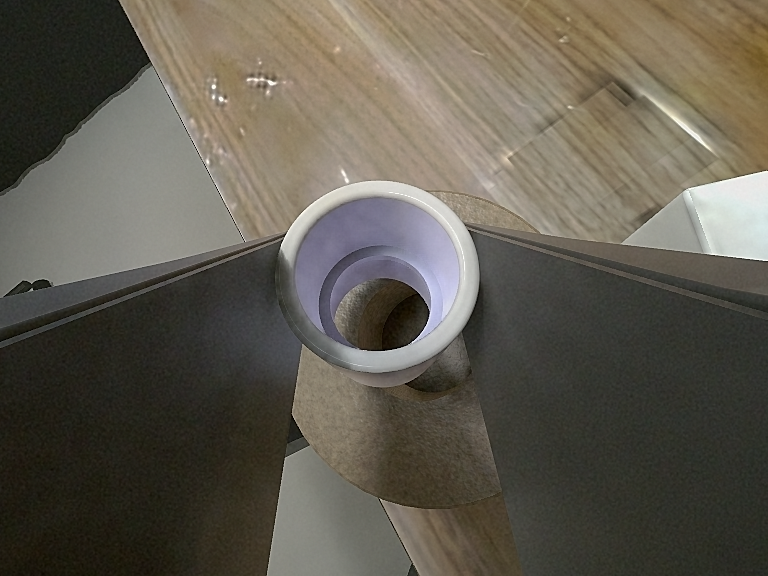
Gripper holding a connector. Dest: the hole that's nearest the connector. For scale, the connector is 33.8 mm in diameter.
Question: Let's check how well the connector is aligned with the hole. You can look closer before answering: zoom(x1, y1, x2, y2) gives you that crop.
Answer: zoom(230, 200, 550, 520)
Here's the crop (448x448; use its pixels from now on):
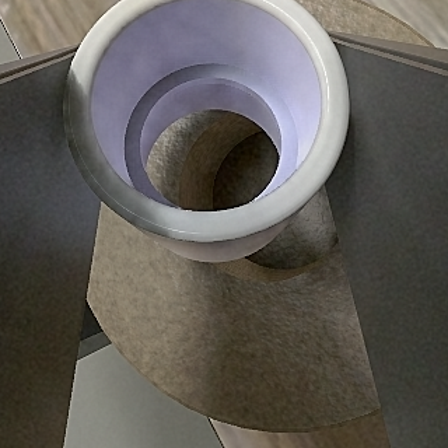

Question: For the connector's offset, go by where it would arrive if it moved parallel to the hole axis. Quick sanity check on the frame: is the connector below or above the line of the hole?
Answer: Above

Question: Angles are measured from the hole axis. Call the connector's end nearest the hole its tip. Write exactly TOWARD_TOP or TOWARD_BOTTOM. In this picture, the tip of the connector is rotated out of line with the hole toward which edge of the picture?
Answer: TOWARD_BOTTOM

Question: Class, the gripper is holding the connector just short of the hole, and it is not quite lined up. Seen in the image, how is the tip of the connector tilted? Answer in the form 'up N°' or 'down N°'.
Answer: down 7.4°

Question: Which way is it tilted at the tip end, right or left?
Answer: left

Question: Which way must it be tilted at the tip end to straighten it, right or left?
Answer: right
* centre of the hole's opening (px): [260, 191]
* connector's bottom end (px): [214, 175]
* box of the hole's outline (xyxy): [179, 106, 350, 281]
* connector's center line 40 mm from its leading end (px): [206, 104]
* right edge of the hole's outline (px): [351, 189]
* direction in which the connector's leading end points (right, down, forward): [0.02, 0.31, 0.95]

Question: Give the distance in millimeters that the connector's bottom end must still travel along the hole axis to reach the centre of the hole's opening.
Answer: Hard to tell from nearly end-on: probably 0 to 9 mm. A side view would settle it.
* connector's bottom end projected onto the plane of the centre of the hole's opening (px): [220, 176]
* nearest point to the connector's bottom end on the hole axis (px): [256, 190]
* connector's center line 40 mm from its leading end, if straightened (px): [126, 147]
